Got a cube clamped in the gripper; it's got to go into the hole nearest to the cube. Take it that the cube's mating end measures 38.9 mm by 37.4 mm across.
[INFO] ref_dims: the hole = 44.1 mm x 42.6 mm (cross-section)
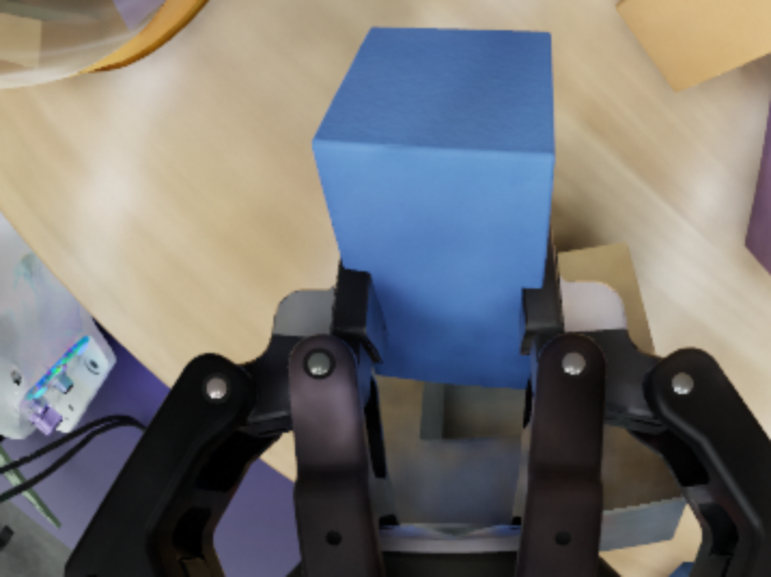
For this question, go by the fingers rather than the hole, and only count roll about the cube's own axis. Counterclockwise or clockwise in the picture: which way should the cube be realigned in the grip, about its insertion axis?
counterclockwise
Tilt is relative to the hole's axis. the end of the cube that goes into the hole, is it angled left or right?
left
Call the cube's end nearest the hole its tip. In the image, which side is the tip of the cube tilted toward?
Left
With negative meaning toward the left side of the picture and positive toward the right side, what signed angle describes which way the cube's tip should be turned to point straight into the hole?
+9°
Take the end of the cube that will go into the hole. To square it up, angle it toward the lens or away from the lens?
Toward the lens
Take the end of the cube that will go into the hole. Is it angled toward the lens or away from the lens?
Away from the lens
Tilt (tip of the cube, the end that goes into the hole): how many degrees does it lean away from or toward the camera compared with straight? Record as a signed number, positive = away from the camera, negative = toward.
6°
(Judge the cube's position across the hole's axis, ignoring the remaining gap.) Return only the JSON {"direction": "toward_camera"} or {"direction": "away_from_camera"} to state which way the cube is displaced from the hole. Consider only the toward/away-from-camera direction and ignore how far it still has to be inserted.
{"direction": "away_from_camera"}
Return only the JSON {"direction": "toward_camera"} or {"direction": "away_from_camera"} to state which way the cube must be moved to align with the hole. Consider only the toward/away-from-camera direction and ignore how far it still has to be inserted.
{"direction": "toward_camera"}
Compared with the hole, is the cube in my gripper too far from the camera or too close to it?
It's too far from the camera.
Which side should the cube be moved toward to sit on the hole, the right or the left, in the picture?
right
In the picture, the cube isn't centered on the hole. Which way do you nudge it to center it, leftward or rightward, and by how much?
Rightward, 6.2 mm
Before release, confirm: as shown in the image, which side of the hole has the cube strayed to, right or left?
Left
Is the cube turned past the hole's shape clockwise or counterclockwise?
clockwise
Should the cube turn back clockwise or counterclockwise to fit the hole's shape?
counterclockwise
